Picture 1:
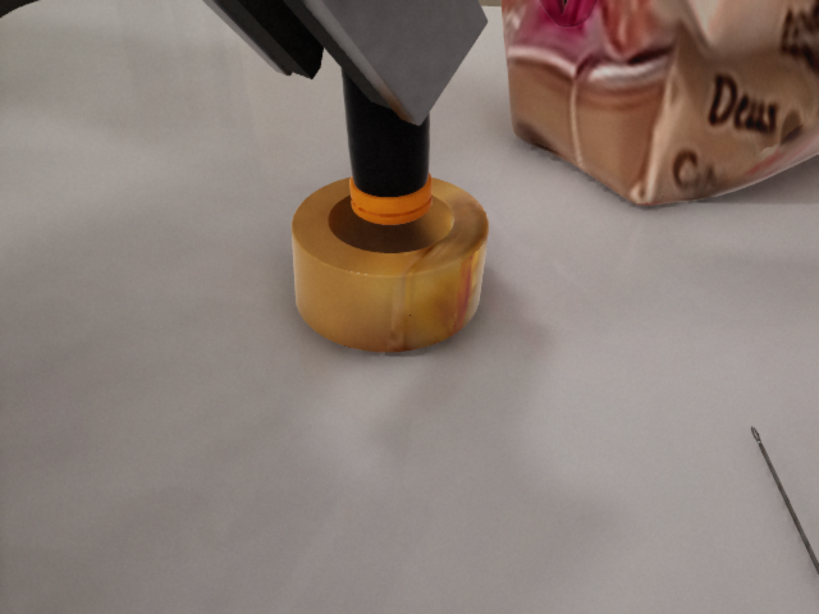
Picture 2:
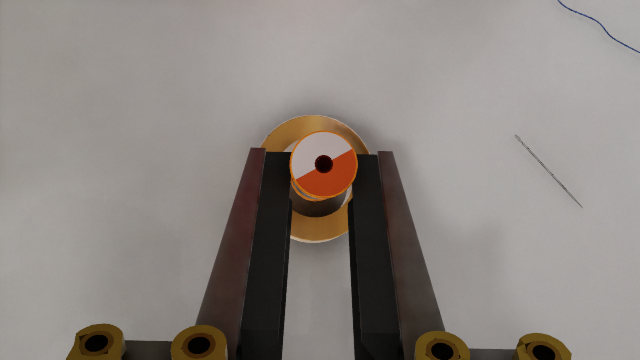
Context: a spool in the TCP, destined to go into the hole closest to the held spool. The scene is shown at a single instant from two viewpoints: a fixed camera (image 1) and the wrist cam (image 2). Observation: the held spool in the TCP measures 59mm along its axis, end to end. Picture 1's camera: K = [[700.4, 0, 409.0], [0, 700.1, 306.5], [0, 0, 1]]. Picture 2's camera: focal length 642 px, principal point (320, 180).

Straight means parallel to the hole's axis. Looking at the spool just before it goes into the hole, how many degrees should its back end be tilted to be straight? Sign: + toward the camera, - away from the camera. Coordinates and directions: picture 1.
-2°
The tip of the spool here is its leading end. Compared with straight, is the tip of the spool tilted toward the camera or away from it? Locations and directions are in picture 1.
The tip is tilted 2° away from the camera.
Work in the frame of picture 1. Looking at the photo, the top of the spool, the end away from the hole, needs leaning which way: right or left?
right
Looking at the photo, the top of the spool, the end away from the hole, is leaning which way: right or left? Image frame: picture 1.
left
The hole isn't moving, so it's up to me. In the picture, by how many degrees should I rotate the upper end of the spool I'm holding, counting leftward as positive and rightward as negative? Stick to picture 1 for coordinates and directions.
-4°
